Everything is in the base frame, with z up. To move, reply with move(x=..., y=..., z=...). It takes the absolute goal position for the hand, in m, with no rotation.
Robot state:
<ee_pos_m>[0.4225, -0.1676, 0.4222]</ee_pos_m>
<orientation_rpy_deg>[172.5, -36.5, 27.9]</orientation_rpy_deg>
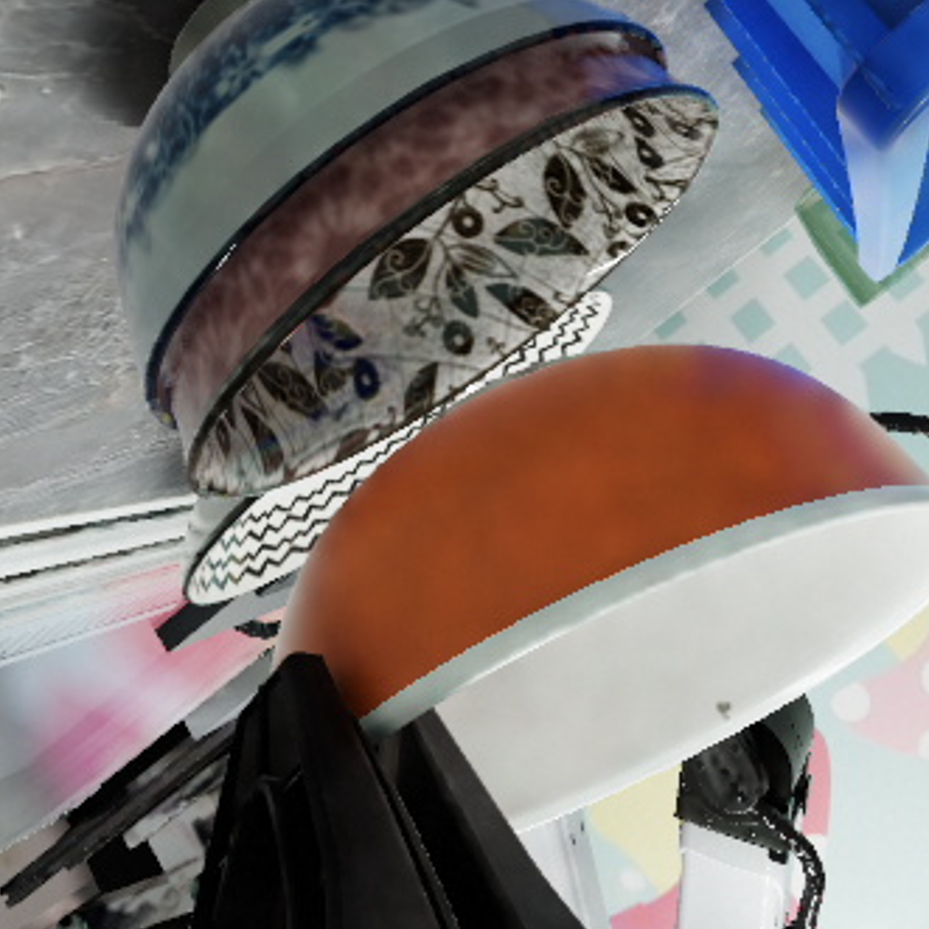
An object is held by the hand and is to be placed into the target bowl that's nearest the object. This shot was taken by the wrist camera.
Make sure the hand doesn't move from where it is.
move(x=0.4225, y=-0.1676, z=0.4222)
